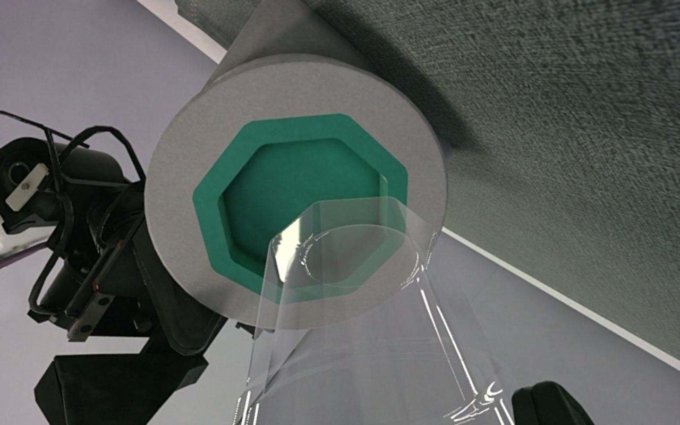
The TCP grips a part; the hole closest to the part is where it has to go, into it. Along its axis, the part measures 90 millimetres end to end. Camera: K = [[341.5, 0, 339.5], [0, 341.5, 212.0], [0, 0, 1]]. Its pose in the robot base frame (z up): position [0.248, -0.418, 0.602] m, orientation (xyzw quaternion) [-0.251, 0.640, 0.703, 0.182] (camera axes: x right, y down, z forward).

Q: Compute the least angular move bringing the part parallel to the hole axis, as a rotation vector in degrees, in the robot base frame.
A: [15, -3, 7]
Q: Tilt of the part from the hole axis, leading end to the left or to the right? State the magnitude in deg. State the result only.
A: Right, 8.1 deg
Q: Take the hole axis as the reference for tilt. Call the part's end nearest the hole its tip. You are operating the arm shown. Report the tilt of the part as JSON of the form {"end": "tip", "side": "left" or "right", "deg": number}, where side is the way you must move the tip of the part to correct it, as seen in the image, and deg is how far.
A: {"end": "tip", "side": "left", "deg": 8.1}
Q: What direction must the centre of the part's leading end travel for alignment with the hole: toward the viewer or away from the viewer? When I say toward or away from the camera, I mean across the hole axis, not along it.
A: Toward
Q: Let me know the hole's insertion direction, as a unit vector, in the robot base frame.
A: [0.30, 0.93, -0.22]
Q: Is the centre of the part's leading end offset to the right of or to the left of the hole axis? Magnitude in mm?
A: Right, 13 mm
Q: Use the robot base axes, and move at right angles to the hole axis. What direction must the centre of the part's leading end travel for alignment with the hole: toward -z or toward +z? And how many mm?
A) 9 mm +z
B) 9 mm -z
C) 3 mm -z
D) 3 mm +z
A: D
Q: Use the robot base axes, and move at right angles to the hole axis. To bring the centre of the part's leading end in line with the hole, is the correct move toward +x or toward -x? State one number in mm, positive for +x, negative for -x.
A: 17
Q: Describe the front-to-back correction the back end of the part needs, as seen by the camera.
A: Leaning toward the camera
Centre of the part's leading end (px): [353, 256]
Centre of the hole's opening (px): [308, 220]
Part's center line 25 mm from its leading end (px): [361, 313]
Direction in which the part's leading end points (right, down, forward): [-0.09, -0.69, 0.72]
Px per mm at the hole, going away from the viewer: 2.1
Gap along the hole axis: 16 mm
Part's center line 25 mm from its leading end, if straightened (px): [368, 299]
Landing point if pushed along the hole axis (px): [345, 236]
